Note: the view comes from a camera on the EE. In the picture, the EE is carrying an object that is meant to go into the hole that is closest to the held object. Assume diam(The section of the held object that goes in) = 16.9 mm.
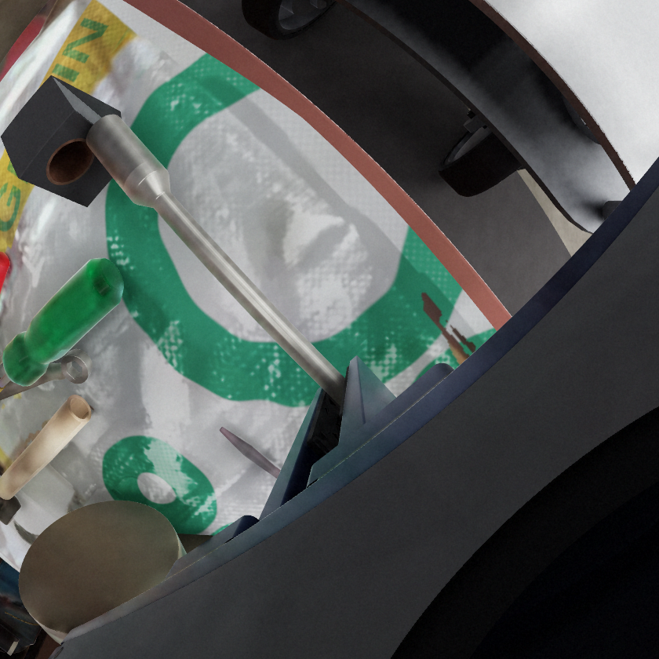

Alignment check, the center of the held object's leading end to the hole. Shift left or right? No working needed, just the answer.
Left
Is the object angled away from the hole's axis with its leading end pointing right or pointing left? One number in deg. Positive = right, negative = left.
-2
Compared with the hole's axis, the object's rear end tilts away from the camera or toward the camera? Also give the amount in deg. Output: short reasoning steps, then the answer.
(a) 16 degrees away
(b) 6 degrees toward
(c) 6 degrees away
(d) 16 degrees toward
Leading end at (103, 131)
50 mm back along its center line: (172, 212)
If it were straight, that would be at (165, 209)
The difference has a component of 7.5 px away from the camera
At about 1.42 px/mm, that's 7.5 / 1.42 = 5.3 mm
Its rear end leans asin(5.3 / 50) = 6° that way, so its leading end points toward the camera
=> c
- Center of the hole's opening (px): (70, 162)
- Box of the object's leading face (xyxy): [85, 113, 121, 148]
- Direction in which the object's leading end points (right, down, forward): [-0.67, -0.72, -0.16]
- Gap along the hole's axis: 2.9 mm
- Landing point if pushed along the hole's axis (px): (100, 127)
